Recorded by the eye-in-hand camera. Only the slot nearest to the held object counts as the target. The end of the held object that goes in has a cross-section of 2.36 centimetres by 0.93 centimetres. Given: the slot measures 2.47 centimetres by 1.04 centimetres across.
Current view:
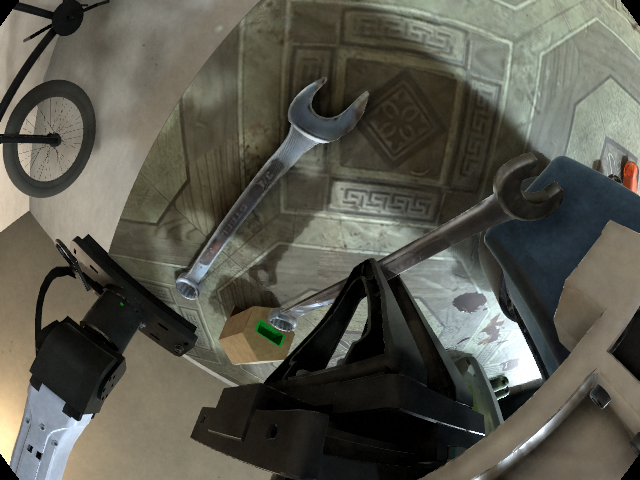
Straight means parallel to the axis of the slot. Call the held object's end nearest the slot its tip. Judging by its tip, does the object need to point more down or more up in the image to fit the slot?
up
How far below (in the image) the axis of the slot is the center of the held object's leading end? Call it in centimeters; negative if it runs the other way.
-0.7
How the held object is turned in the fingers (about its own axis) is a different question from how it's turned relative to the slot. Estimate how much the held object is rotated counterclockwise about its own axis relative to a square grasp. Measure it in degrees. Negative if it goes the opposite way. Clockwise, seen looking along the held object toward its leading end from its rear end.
3
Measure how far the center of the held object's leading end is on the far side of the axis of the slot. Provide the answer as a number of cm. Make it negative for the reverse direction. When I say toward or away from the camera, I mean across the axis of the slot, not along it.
0.1
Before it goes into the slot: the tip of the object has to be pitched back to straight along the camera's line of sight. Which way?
Toward the lens
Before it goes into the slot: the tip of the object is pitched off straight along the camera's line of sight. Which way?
Away from the lens
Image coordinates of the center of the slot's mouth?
[270, 333]
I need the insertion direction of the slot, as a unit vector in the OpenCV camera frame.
[-0.68, 0.42, 0.61]
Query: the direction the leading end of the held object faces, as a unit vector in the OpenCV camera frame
[-0.63, 0.44, 0.64]
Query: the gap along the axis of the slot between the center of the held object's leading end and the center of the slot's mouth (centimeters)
1.1
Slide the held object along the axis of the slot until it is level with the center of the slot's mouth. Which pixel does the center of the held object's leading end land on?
[268, 325]
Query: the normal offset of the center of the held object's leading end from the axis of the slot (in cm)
0.8
